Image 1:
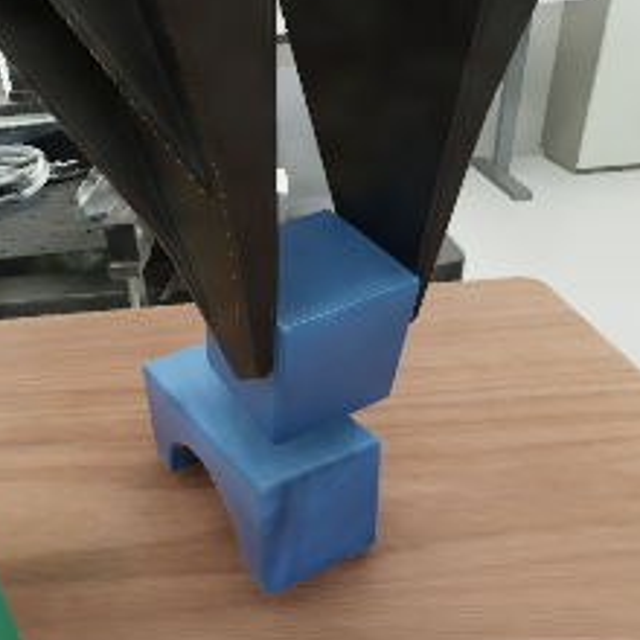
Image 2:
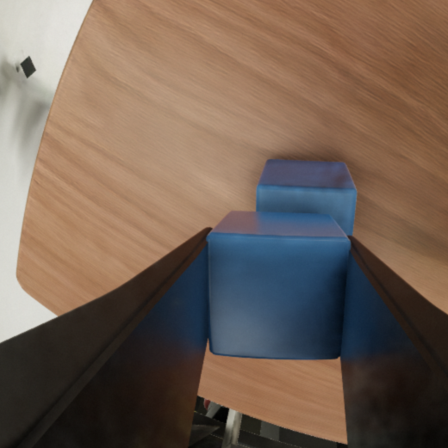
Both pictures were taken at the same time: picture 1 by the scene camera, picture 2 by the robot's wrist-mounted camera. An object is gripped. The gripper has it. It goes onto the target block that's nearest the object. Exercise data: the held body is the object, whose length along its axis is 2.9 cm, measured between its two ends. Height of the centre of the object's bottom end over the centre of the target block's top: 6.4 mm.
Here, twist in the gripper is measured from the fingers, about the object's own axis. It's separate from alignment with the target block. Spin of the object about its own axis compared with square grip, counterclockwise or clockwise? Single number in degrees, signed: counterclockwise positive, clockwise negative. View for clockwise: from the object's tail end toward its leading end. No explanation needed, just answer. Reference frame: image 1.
1
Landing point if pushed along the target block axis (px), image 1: x=296, y=404
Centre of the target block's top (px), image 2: x=301, y=278
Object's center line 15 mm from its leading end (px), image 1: x=301, y=324
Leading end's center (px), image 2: x=278, y=261
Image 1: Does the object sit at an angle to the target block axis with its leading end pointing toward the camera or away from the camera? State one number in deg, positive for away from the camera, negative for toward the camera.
14
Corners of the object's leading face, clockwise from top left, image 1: x=204, y=362, x=313, y=320, x=393, y=397, x=273, y=450
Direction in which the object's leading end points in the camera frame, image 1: [0.03, 0.68, 0.73]
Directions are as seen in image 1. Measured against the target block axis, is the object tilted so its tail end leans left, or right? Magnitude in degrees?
5° right
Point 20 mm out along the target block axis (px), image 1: x=239, y=314
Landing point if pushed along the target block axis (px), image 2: x=279, y=250
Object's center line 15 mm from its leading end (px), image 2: x=277, y=279
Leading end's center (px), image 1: x=295, y=379
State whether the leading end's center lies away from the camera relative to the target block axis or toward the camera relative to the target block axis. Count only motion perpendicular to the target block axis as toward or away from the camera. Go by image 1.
Toward
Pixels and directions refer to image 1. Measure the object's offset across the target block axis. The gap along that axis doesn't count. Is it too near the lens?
Yes
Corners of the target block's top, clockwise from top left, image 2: x=255, y=185, x=358, y=189, x=337, y=346, x=256, y=343
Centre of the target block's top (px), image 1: x=245, y=395
